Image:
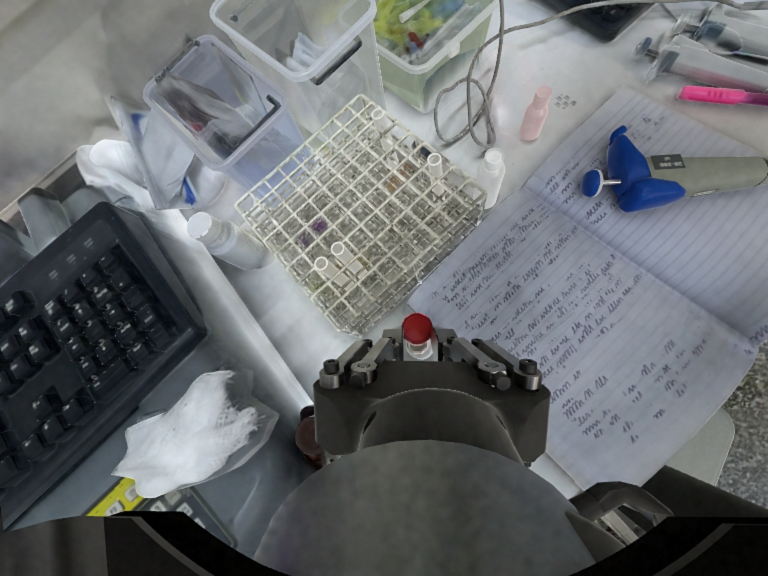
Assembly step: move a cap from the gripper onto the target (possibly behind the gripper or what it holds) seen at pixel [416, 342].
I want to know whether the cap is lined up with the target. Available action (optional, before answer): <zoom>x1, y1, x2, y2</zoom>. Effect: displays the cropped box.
<zoom>370, 290, 470, 390</zoom>
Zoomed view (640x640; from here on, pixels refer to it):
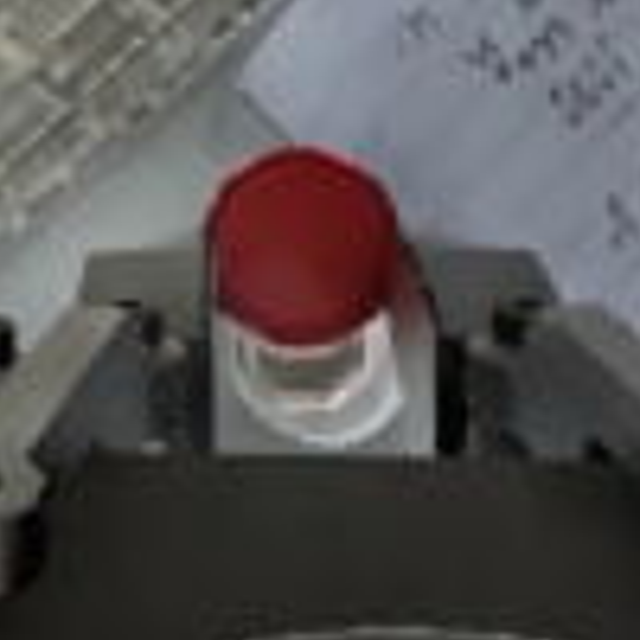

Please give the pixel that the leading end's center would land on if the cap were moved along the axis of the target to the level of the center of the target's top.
x=312, y=277

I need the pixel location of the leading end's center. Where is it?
x=298, y=259

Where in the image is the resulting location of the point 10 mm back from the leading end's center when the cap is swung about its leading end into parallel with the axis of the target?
x=290, y=249

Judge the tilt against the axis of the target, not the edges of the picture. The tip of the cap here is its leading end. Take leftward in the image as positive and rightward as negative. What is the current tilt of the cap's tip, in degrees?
6°

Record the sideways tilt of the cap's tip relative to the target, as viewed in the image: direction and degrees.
Left, 6°

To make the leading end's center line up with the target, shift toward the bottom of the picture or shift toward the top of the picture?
Down

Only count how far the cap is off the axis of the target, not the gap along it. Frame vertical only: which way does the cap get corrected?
Toward the bottom

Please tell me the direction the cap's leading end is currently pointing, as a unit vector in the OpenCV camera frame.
[0.08, 0.26, 0.96]

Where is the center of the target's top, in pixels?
x=299, y=336

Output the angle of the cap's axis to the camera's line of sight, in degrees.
8°

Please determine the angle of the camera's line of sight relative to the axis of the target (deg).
7°
